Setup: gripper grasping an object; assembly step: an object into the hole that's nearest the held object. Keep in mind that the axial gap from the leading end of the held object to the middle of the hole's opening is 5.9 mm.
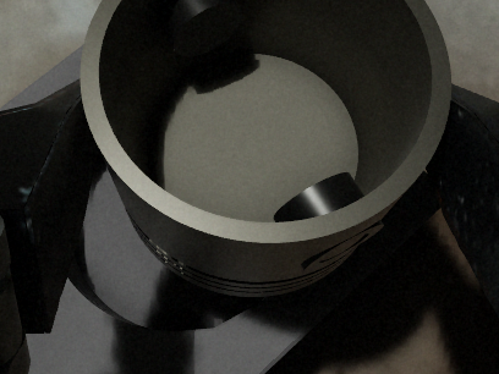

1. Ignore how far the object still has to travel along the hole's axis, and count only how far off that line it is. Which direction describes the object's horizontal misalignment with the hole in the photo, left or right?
Right

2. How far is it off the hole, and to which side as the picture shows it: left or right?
18.1 mm to the right

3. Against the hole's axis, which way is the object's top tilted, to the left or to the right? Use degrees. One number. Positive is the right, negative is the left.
1

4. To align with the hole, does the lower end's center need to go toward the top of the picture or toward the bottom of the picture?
Down

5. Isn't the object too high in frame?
Yes

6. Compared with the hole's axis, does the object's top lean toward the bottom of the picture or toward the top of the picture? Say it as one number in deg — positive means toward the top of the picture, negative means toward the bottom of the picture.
5

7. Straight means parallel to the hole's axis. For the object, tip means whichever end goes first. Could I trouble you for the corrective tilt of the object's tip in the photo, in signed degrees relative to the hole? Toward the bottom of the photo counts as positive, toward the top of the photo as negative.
-5°
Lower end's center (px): (248, 167)
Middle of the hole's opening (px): (174, 194)
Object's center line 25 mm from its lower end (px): (254, 124)
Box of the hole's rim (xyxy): [44, 74, 306, 330]
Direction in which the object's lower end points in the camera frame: [0.02, 0.40, 0.92]
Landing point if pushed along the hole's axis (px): (247, 173)
